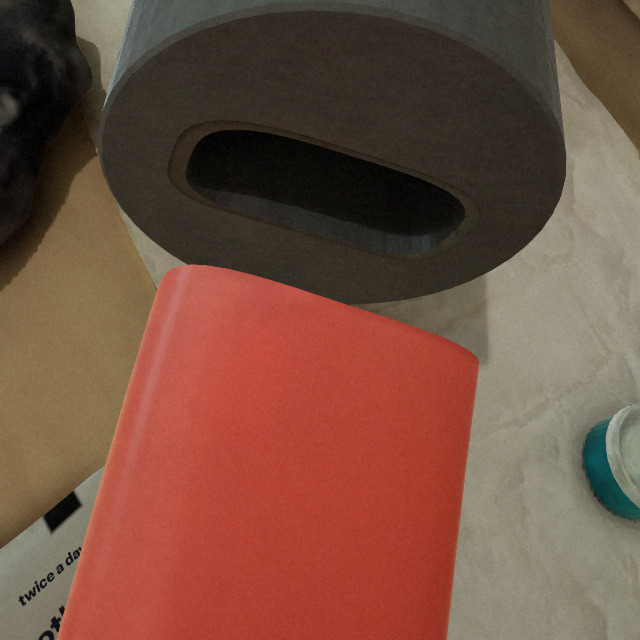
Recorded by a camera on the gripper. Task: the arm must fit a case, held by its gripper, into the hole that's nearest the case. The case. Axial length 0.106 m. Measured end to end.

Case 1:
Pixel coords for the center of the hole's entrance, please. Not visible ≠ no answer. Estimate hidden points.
(328, 196)
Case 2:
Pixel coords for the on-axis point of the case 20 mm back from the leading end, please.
(291, 482)
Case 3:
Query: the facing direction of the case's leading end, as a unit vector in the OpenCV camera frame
[0.17, -0.87, 0.46]
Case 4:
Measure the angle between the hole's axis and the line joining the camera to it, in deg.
52.9
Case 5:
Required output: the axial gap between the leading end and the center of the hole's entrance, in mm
25.9
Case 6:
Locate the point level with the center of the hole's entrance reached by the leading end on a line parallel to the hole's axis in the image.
(333, 169)
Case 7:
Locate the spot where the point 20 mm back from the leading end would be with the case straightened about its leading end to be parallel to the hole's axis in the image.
(309, 484)
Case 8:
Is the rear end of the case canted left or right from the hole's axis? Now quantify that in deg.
6.0 deg left
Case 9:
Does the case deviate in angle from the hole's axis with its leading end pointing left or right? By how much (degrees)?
6.0 deg right
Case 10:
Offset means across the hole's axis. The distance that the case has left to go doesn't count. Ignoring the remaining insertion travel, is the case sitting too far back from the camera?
No.
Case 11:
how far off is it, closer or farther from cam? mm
closer, 6.4 mm
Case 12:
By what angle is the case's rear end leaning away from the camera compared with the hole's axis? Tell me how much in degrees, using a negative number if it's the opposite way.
-0.3
